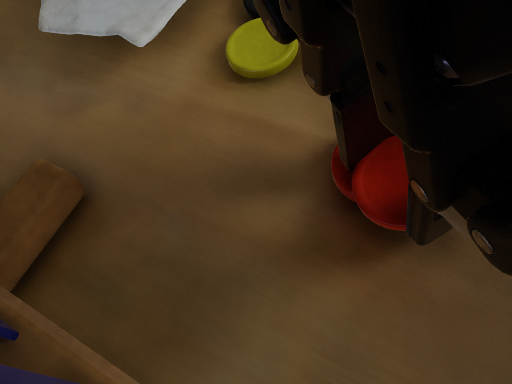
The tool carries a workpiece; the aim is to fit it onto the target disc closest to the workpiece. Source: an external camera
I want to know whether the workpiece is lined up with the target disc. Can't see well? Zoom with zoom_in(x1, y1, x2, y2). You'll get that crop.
zoom_in(212, 50, 512, 350)
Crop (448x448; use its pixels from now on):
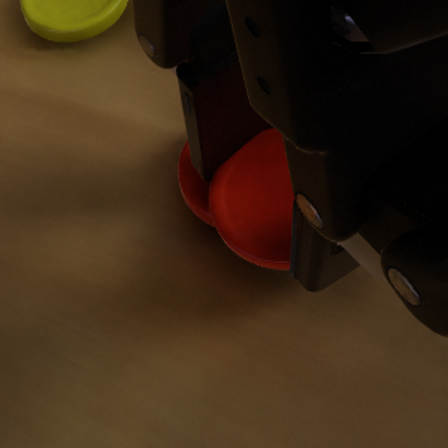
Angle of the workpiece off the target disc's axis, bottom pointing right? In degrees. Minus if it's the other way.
8
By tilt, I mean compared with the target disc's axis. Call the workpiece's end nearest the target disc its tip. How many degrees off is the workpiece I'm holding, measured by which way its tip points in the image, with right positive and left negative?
8°
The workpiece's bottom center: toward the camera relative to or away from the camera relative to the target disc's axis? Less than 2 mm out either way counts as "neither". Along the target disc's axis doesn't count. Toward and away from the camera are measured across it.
Toward
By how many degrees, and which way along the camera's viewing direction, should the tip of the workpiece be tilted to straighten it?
7° toward the camera
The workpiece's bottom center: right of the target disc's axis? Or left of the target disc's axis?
Right
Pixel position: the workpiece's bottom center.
(285, 201)
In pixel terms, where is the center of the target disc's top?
(246, 163)
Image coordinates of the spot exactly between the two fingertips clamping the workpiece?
(287, 199)
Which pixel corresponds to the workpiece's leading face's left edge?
(212, 202)
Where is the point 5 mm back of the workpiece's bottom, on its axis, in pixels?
(282, 192)
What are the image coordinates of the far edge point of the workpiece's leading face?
(286, 136)
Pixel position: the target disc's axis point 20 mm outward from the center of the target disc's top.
(245, 113)
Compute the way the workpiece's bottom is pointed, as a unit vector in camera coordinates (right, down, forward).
[0.37, 0.37, 0.85]
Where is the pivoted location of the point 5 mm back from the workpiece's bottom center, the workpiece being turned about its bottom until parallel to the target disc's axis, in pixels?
(286, 190)
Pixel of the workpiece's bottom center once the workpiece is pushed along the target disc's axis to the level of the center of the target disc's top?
(284, 208)
